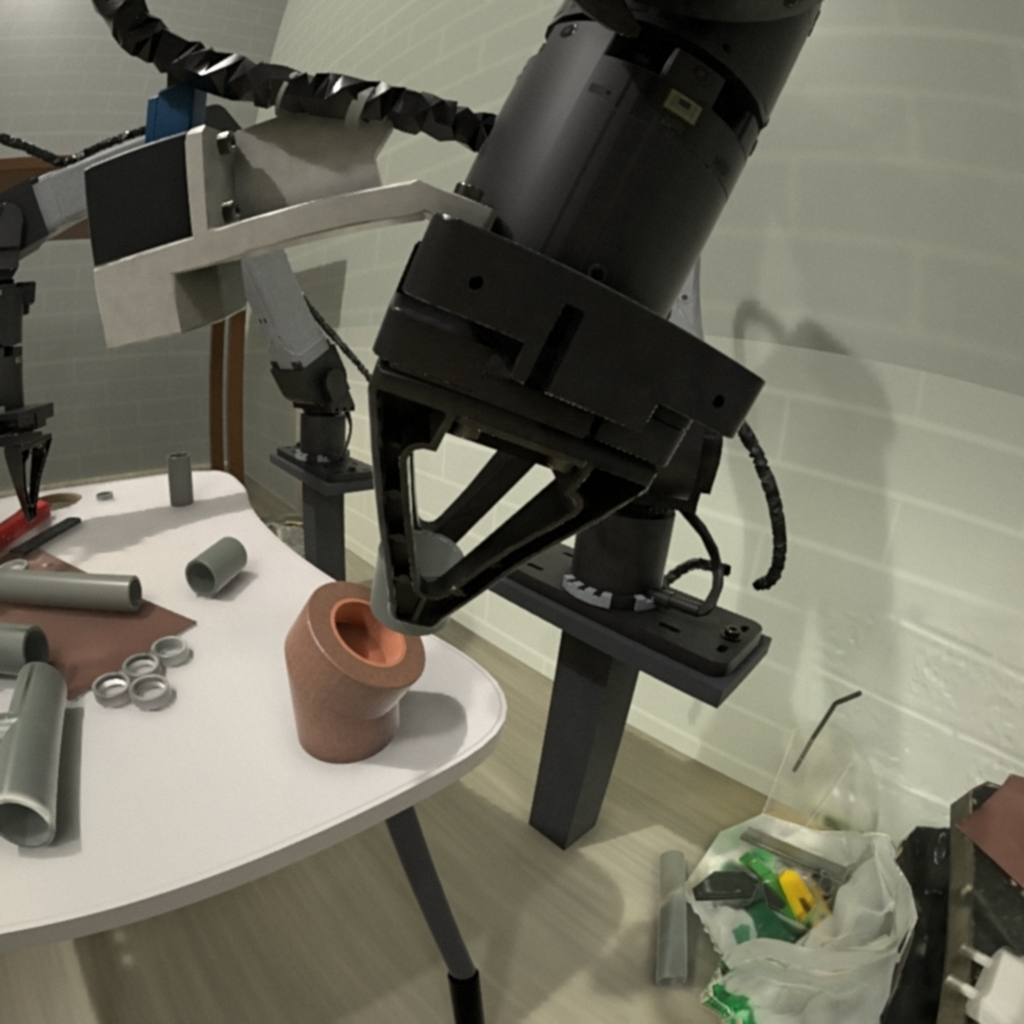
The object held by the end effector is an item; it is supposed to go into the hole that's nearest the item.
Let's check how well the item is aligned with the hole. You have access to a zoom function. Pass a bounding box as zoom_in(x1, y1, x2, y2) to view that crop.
zoom_in(270, 520, 540, 790)
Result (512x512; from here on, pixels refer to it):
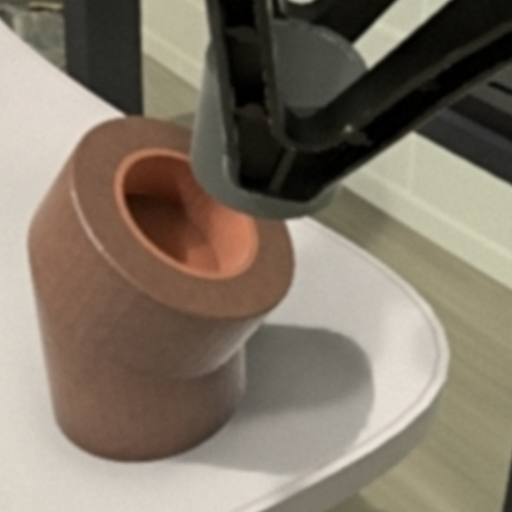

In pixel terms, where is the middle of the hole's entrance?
[188, 211]

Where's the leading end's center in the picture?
[266, 166]

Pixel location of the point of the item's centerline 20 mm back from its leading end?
[286, 71]

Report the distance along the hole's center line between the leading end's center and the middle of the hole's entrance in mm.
32.3 mm

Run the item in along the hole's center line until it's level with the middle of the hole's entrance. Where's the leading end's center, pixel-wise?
[177, 276]

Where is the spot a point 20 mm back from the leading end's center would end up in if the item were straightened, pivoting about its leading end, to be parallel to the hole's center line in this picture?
[332, 85]

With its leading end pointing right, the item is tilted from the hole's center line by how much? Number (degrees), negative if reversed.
+20

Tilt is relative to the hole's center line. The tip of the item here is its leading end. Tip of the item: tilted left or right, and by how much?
Right by 20°

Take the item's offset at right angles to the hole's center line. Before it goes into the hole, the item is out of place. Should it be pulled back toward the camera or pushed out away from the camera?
Pushed out

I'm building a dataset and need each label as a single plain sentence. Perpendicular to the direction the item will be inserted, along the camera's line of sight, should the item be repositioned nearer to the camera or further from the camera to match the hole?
It should be repositioned further from the camera.

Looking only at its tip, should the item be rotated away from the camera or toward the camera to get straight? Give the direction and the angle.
Toward the camera, 10°

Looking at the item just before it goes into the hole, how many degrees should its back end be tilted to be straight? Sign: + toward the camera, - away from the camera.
-10°

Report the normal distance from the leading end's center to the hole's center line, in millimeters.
18.4 mm
